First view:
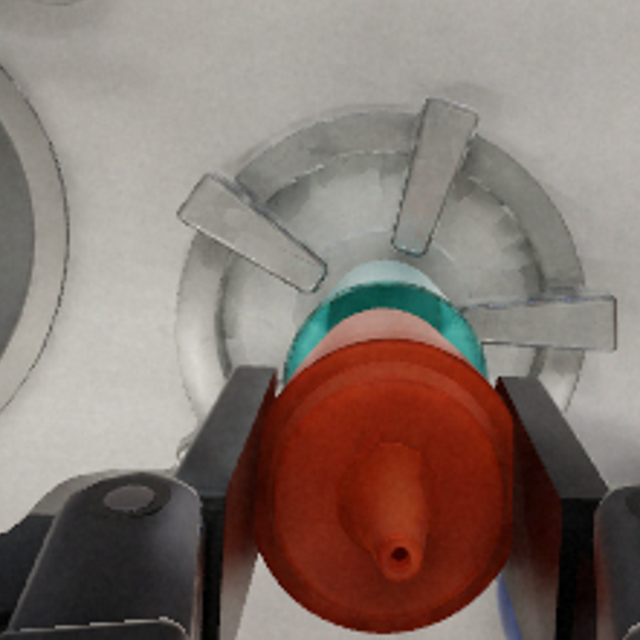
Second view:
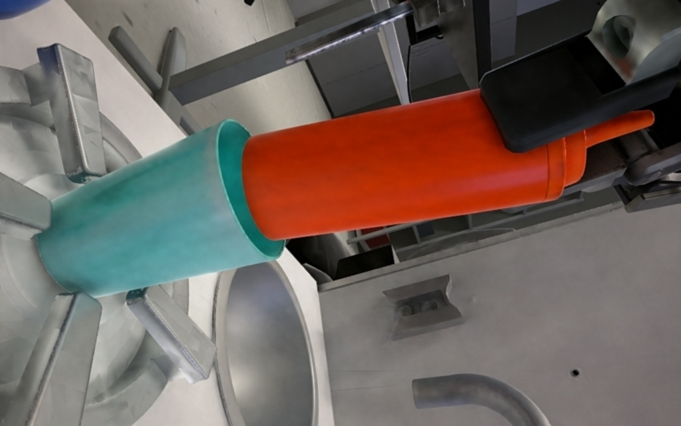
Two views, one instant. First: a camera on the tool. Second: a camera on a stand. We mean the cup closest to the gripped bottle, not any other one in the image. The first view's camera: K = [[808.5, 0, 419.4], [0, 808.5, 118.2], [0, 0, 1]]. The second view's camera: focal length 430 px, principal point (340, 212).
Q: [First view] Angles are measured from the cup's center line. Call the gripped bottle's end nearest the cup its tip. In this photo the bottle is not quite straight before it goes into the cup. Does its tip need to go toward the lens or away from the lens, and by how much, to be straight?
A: Toward the lens, 9°

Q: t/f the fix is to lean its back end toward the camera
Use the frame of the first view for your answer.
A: false

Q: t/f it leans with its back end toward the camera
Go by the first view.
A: true
